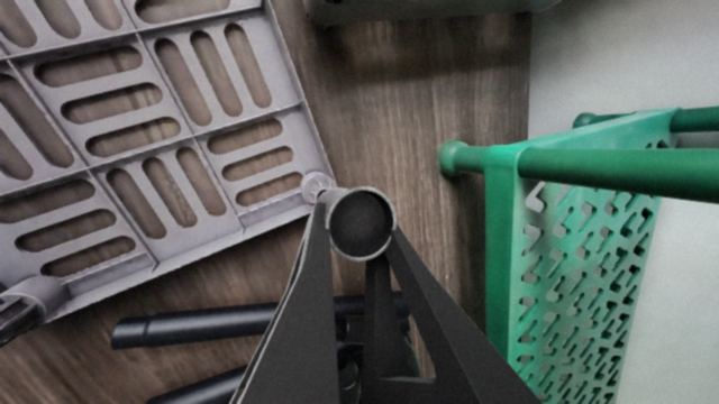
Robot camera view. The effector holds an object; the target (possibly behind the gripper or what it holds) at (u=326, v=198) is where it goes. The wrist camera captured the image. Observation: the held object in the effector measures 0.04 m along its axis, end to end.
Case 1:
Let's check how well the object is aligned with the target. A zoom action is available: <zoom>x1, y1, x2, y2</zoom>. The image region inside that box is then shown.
<zoom>280, 160, 400, 280</zoom>
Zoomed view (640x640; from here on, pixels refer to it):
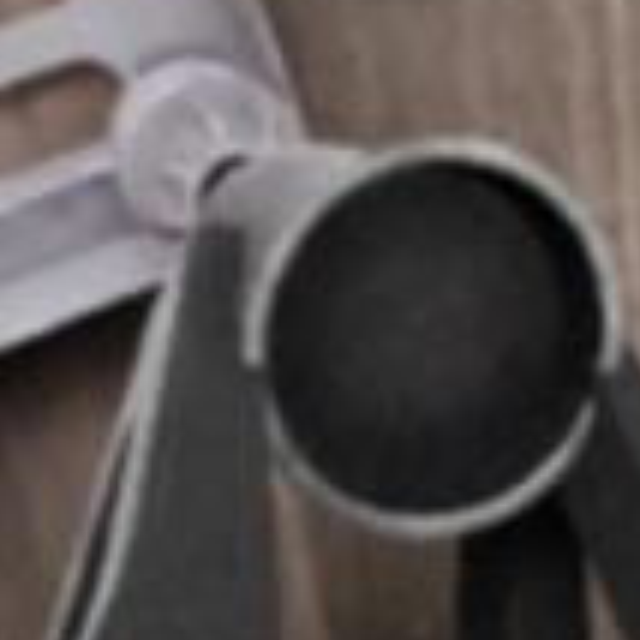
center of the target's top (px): (248, 204)
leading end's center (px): (299, 260)
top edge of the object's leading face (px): (292, 144)
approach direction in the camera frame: [-0.32, -0.23, 0.92]
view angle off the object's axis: 17°
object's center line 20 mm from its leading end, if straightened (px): (353, 322)
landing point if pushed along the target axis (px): (250, 205)
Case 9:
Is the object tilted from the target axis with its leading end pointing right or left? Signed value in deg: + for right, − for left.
-2
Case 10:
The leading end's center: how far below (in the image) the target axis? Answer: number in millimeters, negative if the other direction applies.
+0.1
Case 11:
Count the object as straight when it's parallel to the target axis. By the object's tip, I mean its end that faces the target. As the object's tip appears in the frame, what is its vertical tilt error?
Tip tilted down
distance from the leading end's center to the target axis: 0.3 mm
